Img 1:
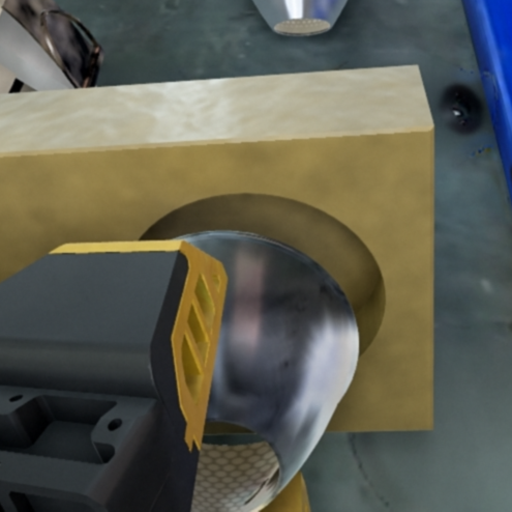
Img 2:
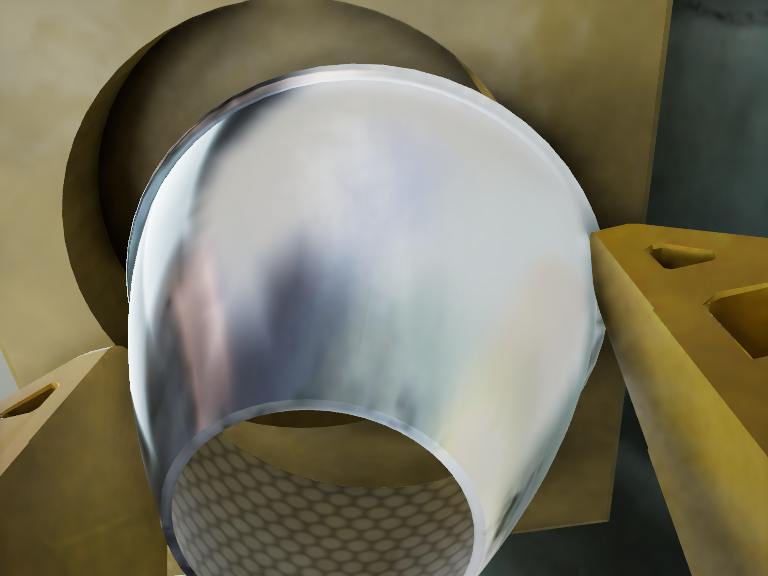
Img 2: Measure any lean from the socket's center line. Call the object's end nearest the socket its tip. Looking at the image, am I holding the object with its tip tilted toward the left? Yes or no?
No
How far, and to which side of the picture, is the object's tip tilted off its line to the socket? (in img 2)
8.4° to the right
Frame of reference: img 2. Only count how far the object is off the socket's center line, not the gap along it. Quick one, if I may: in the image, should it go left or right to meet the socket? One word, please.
left
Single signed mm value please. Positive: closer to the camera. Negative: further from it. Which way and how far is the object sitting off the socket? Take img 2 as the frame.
-7.3
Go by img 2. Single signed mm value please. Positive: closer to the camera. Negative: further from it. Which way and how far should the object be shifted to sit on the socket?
7.3
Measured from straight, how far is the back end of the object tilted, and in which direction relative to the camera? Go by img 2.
3.1°, toward the camera
